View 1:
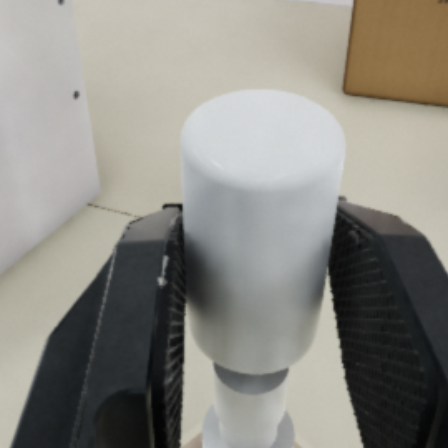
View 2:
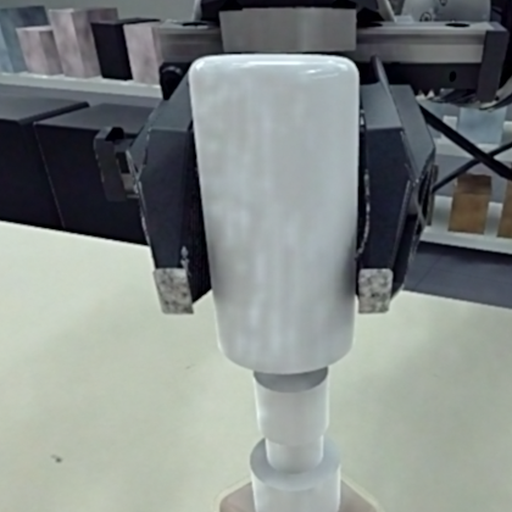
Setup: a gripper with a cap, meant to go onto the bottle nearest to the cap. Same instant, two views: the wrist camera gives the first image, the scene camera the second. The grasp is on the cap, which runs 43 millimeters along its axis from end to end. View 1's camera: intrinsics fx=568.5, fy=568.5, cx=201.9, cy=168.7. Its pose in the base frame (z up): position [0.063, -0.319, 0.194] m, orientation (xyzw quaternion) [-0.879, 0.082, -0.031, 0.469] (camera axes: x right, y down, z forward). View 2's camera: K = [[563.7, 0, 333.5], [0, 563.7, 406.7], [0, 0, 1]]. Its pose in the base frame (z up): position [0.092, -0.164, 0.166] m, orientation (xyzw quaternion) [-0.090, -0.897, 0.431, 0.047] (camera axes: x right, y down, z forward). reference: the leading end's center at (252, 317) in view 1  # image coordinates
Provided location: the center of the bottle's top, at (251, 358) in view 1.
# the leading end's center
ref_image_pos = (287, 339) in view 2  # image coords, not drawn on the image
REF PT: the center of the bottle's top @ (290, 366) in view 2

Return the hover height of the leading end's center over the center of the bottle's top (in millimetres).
7.8 mm

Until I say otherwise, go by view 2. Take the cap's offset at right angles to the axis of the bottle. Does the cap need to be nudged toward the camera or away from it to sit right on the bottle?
Away from it

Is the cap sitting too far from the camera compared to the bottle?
No

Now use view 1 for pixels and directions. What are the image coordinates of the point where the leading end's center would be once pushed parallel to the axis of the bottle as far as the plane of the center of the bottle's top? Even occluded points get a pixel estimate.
(251, 344)

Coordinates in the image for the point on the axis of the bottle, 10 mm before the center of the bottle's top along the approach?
(252, 322)

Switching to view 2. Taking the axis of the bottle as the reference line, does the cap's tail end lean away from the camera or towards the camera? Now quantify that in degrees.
away, 4.5°

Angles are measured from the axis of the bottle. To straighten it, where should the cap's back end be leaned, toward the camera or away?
It should be leaned toward the camera.

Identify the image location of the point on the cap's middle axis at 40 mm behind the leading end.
(275, 79)

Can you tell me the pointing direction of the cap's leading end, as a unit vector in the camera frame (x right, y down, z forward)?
[-0.01, 0.83, 0.56]

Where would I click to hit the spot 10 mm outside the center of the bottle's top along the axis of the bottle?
(288, 320)

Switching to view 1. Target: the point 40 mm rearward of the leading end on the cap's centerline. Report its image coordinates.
(261, 140)

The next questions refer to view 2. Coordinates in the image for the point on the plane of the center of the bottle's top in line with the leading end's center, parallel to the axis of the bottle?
(288, 376)
